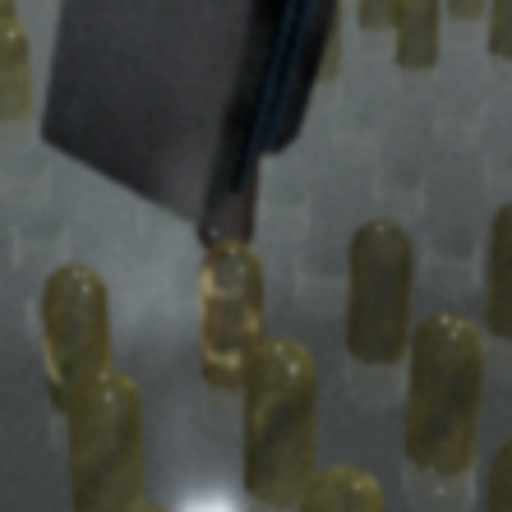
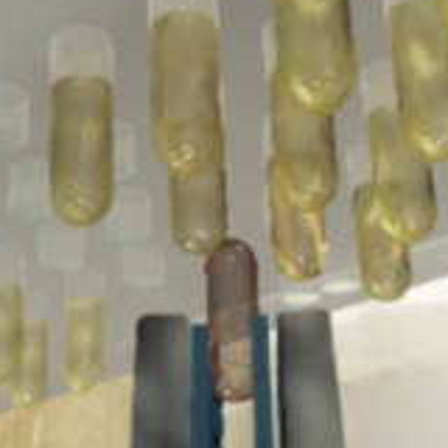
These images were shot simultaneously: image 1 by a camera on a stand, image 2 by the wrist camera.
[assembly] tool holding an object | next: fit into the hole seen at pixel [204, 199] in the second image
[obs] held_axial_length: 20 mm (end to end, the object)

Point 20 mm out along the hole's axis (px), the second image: [211, 356]
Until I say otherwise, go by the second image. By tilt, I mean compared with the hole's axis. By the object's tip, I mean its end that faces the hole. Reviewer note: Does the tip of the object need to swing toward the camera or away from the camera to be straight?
The tip needs to swing 4° toward the camera.
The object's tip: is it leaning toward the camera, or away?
away
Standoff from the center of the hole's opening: 7.5 mm
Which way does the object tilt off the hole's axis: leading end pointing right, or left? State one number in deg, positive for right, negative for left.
0
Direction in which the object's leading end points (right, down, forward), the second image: [-0.03, -0.87, 0.49]
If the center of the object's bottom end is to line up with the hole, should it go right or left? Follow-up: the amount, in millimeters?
2.9 mm left
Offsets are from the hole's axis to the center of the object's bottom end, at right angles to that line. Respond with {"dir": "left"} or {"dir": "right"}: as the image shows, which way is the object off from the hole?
{"dir": "right"}
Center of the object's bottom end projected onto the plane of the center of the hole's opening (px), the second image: [226, 182]
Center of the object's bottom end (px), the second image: [229, 240]
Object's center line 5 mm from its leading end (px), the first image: [225, 211]
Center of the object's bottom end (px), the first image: [223, 251]
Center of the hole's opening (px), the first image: [194, 281]
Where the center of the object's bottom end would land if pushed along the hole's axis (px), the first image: [223, 310]
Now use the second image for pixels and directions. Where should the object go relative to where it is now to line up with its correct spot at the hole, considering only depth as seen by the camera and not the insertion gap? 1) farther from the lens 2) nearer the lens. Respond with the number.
1
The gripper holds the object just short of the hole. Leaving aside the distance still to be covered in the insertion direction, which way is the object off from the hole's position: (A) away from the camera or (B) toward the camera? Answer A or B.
B
